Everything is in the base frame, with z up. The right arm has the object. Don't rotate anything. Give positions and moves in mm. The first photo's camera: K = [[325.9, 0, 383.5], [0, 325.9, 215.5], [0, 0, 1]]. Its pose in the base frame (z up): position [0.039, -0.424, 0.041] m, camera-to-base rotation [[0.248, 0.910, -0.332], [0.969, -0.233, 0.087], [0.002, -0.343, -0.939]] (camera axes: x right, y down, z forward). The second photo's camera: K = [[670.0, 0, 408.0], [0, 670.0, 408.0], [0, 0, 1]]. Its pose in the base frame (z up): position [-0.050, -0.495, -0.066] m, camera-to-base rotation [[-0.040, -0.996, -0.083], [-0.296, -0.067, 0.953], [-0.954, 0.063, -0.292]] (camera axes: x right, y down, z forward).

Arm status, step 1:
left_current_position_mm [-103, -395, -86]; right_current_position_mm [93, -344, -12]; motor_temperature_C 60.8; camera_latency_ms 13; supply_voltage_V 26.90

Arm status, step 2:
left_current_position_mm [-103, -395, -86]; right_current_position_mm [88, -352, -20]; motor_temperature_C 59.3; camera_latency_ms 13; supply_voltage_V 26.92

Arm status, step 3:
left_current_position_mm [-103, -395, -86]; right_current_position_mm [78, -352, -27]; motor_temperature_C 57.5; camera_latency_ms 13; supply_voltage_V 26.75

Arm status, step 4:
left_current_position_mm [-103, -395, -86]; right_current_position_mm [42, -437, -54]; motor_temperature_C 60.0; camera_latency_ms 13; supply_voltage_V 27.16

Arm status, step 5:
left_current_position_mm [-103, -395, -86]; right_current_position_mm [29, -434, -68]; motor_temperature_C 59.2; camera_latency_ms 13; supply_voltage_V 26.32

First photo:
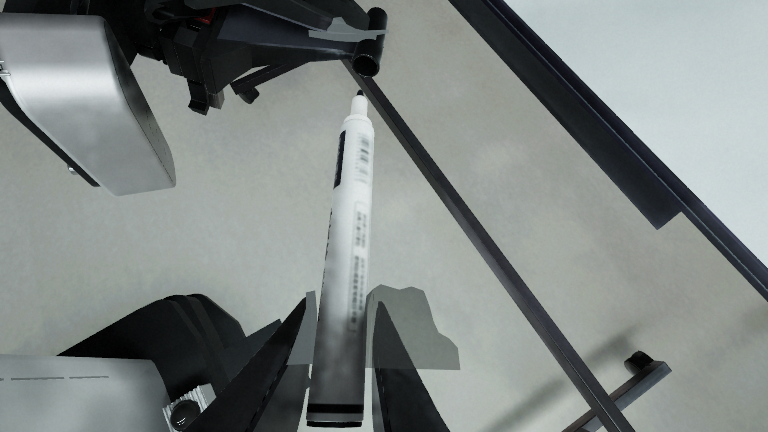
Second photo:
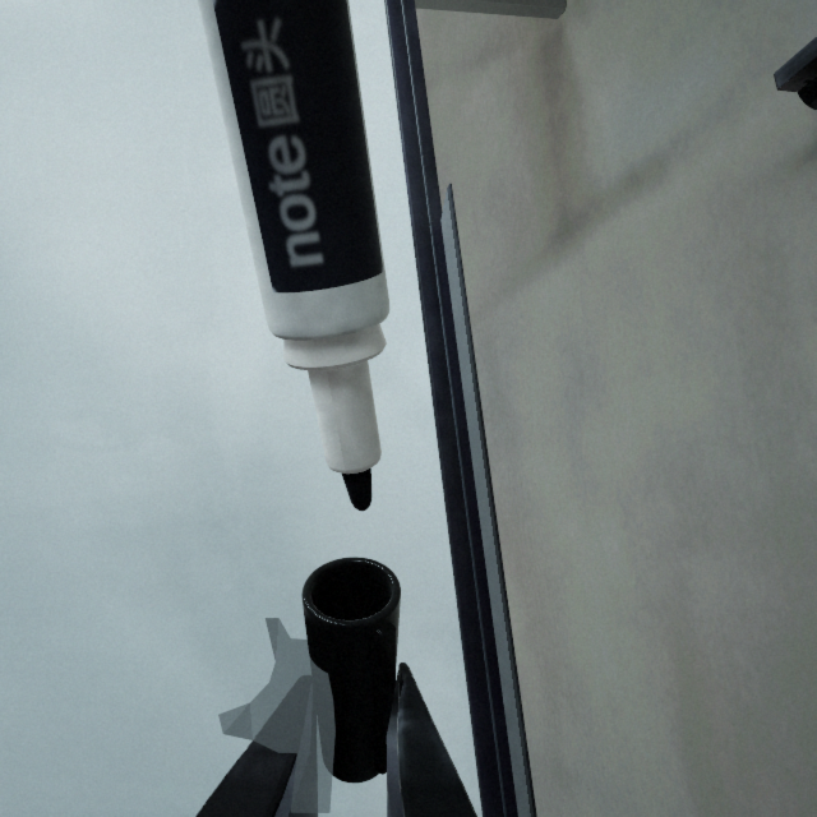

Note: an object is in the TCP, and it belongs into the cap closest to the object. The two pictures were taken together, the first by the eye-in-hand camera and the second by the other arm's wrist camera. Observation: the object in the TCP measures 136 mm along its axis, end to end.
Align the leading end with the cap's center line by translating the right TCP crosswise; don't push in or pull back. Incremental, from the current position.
[0, 0, 2]
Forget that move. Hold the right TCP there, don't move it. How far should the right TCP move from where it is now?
[0, 0, 0]
